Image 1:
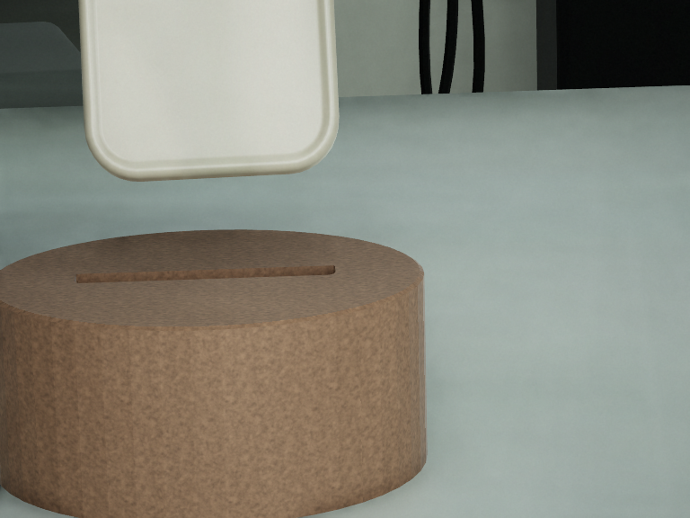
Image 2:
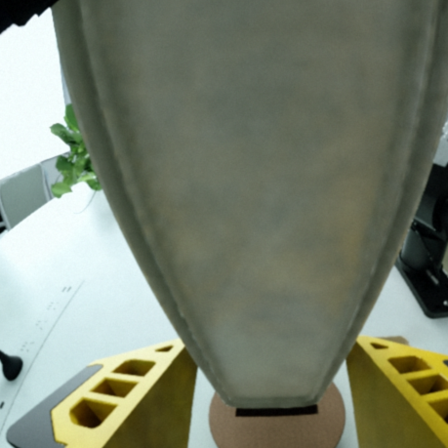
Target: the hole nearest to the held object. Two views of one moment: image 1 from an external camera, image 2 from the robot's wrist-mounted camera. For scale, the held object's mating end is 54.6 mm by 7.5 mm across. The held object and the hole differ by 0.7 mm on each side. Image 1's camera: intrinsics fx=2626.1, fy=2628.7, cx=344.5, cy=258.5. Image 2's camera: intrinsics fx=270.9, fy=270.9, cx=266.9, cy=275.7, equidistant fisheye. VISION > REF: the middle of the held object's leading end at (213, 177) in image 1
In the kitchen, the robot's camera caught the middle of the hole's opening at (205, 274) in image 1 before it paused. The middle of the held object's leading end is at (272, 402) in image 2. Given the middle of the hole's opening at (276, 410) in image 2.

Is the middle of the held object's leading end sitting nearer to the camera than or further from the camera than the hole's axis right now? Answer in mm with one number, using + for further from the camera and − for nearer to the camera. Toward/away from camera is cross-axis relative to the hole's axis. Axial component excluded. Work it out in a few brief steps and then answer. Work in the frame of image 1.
Image 1: lower end at (213, 177), hole at (205, 274)
Image 2: lower end at (272, 402), hole at (276, 410)
Let g be the gap along the axis, d the offset away from image 1's camera, and s the offset to the right in image 1
s ≈ 2.5 mm
In image 1 it looks 20.6 mm out along the axis: 0.97 g + 0.22 d = 20.6
In image 2 it looks 5.1 mm out along the axis: 0.43 g - 0.9 d - 0.01 s = 5.1
Solving: g = 20.3 mm, d = 4.0 mm
Final answer: 4.0
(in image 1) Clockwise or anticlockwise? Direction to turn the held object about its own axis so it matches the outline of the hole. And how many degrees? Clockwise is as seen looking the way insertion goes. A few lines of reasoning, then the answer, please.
Across its lower end, its midline runs from (114, 182) to (312, 173)
Matched to the hole, that would run from (114, 182) to (312, 173)
So it's rolled about 0°
Final answer: 0 degrees
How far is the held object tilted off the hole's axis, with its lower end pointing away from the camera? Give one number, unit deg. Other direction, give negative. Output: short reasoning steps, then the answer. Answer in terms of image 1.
If it were straight, the held object would be seen about 79° from end-on
It's seen about 93° from end-on
Its back end leans 93 - 79 = 14° further from the camera, so its lower end points nearer to the camera
Final answer: -14
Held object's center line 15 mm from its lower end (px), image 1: (210, 107)
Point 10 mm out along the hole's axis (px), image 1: (203, 228)
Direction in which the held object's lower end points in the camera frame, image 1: [0.05, 1.00, -0.02]
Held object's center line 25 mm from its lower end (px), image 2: (272, 391)
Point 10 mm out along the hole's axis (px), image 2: (276, 404)
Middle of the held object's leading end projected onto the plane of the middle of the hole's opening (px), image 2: (273, 415)
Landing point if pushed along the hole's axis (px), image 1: (216, 269)
